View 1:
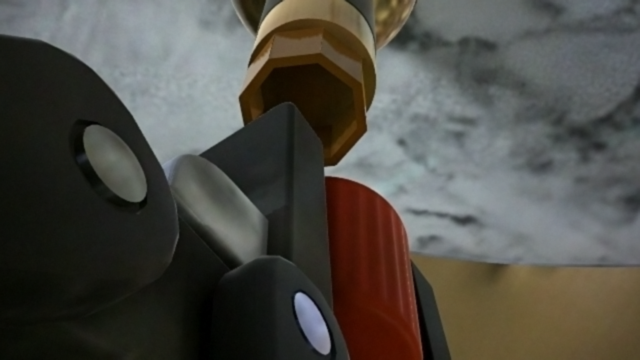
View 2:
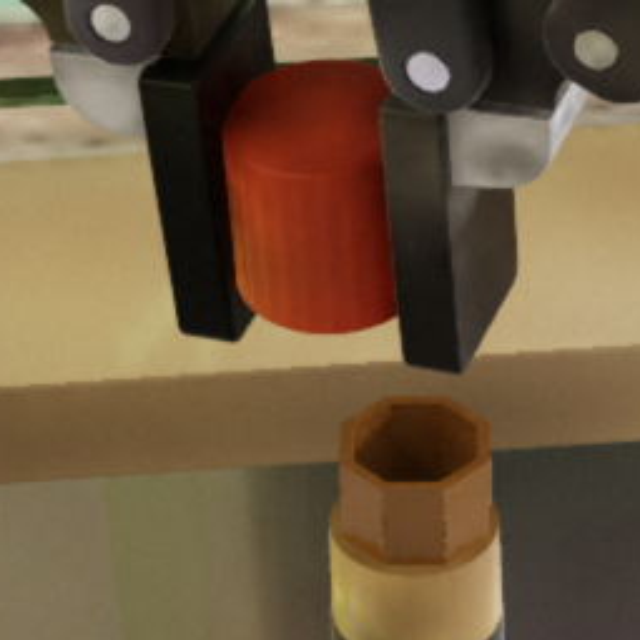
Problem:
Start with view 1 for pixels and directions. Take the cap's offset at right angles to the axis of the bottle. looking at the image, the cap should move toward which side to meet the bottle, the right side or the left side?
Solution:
the left side
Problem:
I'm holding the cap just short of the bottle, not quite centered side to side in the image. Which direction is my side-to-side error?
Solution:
Rightward.
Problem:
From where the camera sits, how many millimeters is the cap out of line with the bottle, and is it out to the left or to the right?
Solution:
3.8 mm, to the right
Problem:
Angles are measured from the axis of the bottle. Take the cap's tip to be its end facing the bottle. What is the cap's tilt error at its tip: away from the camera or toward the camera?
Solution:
The tip is off by 2° away from the camera.
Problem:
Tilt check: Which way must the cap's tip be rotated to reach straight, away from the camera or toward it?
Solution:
The tip must be rotated 2° toward the camera.
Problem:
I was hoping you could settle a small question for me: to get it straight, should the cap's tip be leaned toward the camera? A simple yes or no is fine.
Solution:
Yes
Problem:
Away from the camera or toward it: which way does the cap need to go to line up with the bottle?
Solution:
toward
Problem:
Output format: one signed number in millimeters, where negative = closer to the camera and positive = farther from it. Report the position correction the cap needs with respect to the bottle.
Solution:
-10.3
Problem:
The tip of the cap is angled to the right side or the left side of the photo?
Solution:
It is angled to the left side.
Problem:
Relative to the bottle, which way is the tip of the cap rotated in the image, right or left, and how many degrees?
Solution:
Left, 4 degrees
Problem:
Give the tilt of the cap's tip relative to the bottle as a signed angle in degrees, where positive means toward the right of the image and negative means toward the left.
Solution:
-4°
